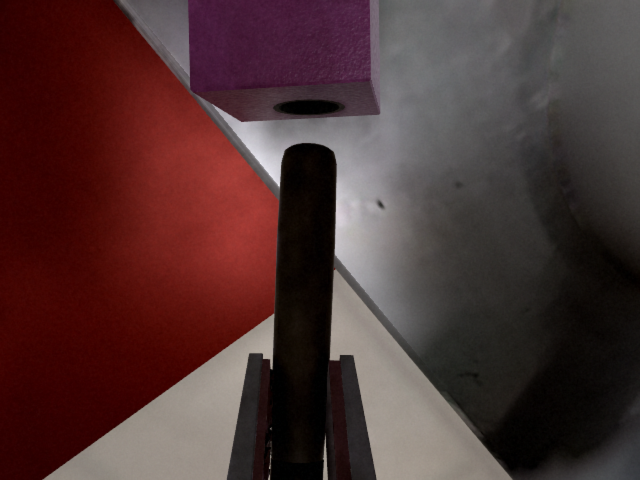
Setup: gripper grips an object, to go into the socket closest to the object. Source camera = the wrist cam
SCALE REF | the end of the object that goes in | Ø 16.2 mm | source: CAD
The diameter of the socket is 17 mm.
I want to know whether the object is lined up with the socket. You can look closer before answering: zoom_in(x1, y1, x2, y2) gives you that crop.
zoom_in(140, 40, 420, 320)
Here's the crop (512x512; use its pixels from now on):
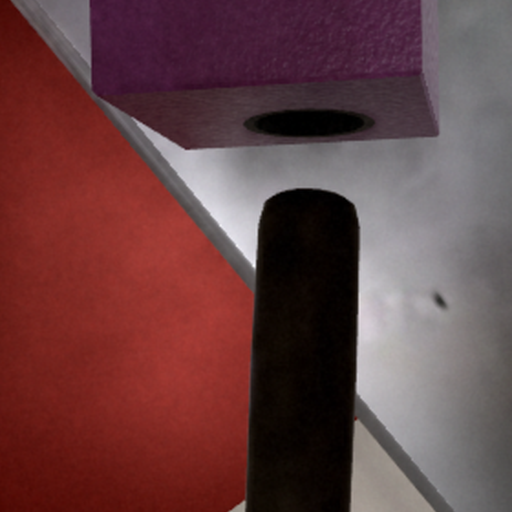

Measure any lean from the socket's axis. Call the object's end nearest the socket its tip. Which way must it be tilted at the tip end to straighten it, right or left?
left

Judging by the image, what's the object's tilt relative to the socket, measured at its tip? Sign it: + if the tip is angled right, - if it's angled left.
3°

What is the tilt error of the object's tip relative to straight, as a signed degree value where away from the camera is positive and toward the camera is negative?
+11°

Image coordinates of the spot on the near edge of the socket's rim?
x=309, y=111

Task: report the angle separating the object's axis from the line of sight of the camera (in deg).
71 degrees

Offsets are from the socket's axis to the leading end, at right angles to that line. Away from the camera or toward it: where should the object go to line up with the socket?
Toward it

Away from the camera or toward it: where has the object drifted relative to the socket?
Away from it

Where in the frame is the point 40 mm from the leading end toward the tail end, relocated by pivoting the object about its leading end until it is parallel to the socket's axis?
x=314, y=454

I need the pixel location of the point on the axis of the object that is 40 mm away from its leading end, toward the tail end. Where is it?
x=299, y=454

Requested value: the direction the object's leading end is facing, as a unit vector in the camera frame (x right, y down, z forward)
[0.03, -0.98, 0.17]

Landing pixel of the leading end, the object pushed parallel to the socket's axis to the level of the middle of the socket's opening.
x=308, y=128

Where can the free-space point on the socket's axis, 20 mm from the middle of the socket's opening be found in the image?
x=311, y=254

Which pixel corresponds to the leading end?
x=310, y=201

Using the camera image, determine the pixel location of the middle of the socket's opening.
x=309, y=124

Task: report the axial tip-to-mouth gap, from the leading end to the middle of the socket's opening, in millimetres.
11.4 mm
